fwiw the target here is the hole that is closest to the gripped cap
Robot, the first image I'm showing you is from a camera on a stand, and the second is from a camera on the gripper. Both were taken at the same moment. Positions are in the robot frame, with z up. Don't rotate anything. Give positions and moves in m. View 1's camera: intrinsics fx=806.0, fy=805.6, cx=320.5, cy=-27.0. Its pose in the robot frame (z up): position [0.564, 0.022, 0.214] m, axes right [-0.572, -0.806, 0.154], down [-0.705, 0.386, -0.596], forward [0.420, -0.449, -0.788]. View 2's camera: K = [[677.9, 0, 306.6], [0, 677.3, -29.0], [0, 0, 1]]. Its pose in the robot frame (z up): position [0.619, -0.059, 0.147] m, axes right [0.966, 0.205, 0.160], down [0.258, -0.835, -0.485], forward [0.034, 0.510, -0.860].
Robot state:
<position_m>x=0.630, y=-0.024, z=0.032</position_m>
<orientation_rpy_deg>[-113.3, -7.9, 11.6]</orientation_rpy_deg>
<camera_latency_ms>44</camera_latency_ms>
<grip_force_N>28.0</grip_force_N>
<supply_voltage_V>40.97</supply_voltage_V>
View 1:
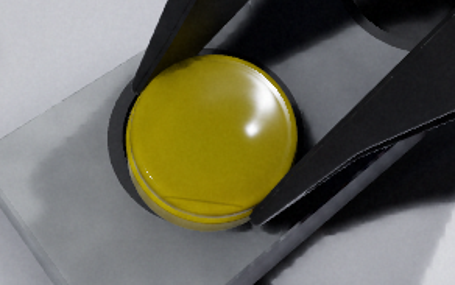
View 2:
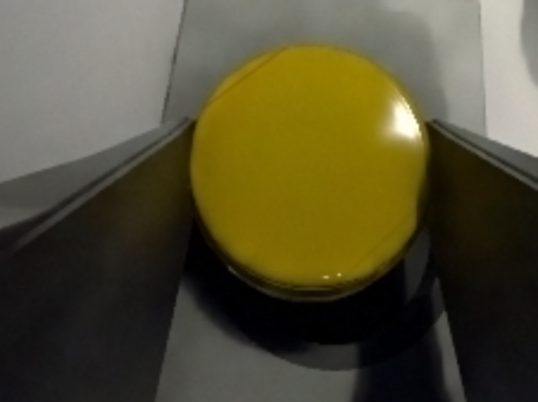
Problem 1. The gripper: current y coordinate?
-0.024
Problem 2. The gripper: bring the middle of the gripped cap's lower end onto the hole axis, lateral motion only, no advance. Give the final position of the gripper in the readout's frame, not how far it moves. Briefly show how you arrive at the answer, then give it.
Now at x=0.630, y=-0.024, z=0.032
Move by x=0.006, y=-0.003, z=0.000
x: 0.630 + 0.006 = 0.636
y: -0.024 - 0.003 = -0.027
z: 0.032 + 0.000 = 0.032
=> x=0.636, y=-0.027, z=0.032
